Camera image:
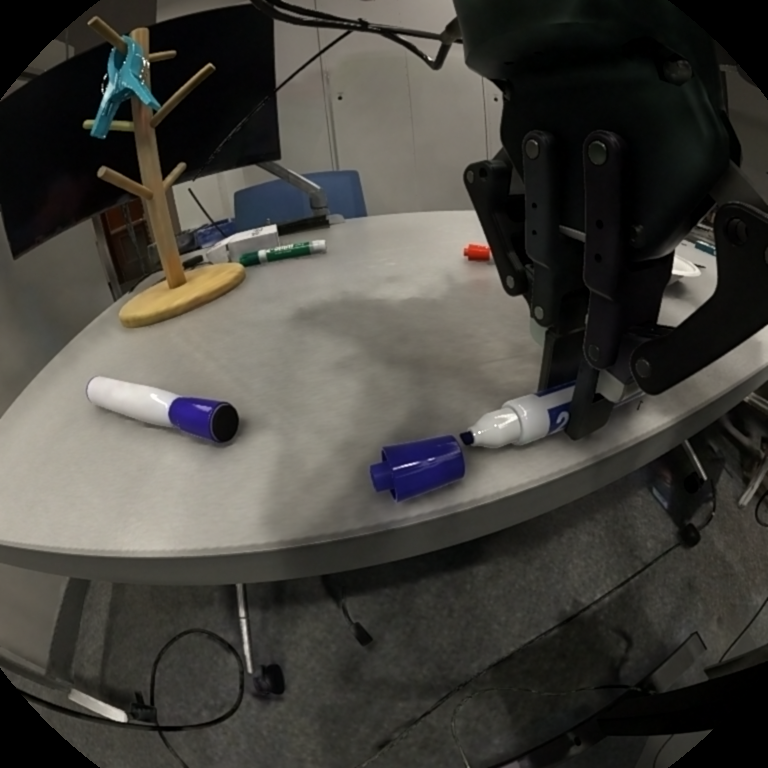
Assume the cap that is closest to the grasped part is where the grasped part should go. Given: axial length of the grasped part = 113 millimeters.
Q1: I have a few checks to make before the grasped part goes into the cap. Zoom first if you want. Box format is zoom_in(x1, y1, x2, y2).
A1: zoom_in(410, 380, 540, 510)
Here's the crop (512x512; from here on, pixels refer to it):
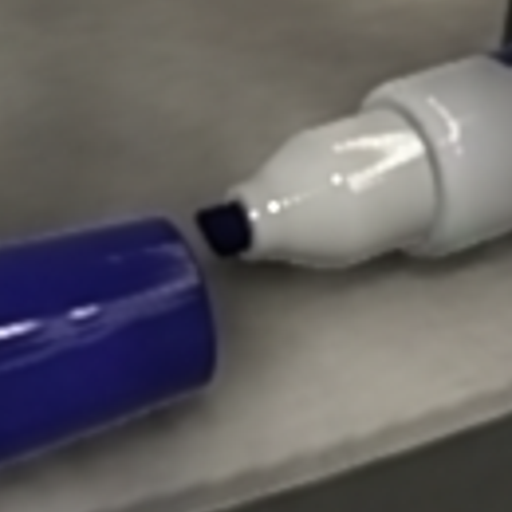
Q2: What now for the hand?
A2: Move the grasped part 5.2 mm toward the bottom of the picture and 4.0 mm to the near side. Then slide it straight in.
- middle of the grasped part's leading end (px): (195, 234)
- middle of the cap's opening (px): (178, 301)
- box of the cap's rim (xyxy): [147, 225, 212, 378]
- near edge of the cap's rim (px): (205, 296)
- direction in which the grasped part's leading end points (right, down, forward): [-0.96, 0.22, -0.17]
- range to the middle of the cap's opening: 11.0 cm
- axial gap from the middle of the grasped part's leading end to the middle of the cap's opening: 4.6 mm
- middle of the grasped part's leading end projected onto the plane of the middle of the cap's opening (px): (148, 247)
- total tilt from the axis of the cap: 1 degree
